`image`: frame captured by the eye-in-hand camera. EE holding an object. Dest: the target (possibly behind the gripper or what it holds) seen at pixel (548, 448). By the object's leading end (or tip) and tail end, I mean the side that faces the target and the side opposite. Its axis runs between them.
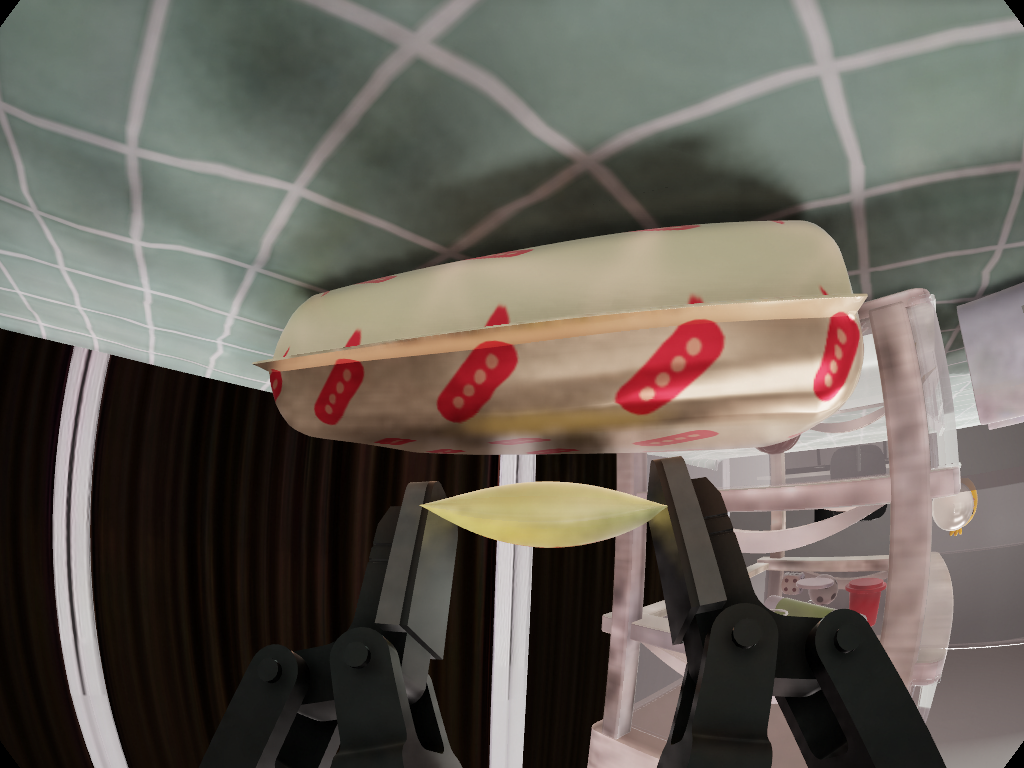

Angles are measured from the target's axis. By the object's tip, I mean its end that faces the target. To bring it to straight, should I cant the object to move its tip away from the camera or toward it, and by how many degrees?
Tip toward the camera, 7.9°
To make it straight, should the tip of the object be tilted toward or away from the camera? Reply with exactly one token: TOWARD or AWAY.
TOWARD
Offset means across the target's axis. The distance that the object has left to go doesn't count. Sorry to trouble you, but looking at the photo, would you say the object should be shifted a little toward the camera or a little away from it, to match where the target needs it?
away
